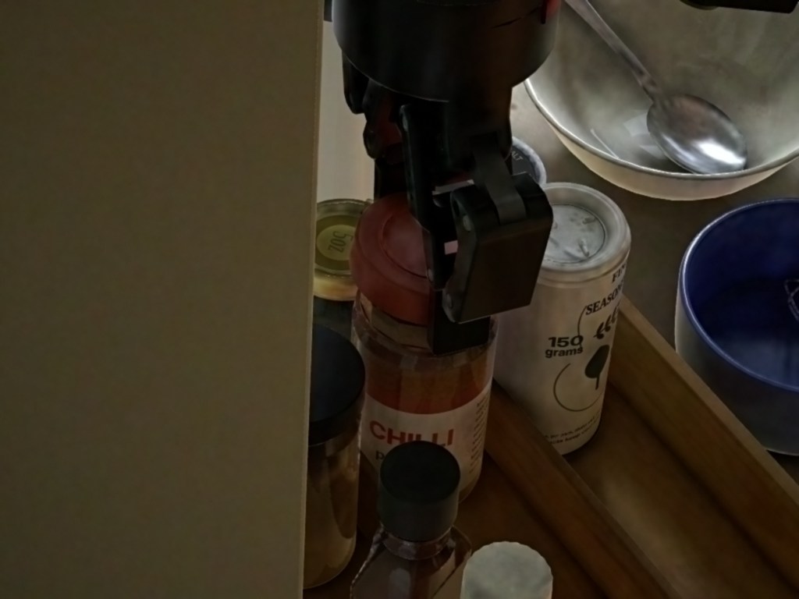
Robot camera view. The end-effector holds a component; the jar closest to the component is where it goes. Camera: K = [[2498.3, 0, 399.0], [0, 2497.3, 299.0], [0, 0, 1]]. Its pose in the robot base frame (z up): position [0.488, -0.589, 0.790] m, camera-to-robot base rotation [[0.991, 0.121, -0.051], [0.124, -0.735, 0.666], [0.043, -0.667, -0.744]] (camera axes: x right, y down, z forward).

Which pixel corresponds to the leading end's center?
(424, 270)
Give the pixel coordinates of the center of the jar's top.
(428, 277)
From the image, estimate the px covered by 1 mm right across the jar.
2.8
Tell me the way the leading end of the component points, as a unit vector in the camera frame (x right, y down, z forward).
[-0.18, 0.69, 0.70]
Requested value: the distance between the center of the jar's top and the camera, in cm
90.6 cm
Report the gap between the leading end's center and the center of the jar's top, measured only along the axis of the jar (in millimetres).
5
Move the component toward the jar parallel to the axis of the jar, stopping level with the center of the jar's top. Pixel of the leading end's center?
(423, 279)
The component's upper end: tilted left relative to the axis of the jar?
no
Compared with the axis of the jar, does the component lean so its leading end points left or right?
left
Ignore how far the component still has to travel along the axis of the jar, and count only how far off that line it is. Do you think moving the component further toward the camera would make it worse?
Yes
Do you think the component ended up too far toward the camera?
Yes
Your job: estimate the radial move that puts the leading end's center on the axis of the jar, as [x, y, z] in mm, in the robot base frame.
[1.8, 1.2, 0.0]
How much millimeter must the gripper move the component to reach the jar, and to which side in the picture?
2 mm to the right
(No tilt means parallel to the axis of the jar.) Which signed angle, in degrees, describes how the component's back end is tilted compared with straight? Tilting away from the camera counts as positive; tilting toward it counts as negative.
+3°
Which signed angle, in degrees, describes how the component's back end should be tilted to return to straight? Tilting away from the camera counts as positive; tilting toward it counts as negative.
-3°
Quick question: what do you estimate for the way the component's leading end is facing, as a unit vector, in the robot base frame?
[-0.13, -0.06, -0.99]
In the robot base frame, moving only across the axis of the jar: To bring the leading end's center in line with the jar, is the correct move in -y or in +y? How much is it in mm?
1 mm +y
